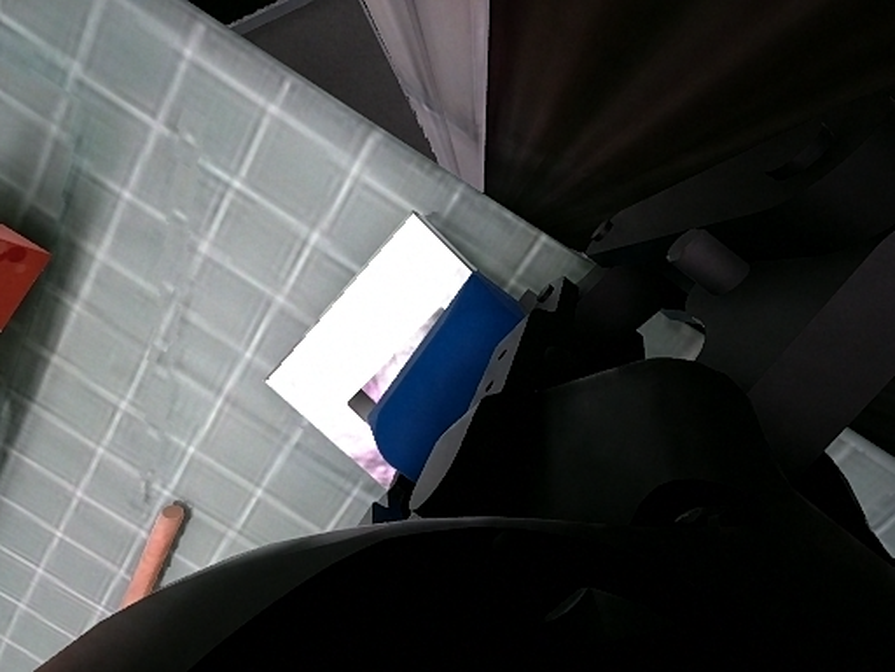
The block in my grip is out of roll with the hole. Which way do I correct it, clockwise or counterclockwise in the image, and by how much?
Clockwise, by 8°.
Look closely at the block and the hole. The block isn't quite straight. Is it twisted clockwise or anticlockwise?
anticlockwise
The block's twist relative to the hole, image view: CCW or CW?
CCW
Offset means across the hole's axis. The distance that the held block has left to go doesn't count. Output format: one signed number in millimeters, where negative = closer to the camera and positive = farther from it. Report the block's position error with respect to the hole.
-20
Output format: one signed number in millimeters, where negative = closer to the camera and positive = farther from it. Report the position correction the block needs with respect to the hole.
20
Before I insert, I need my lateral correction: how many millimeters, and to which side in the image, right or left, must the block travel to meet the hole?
19 mm, left
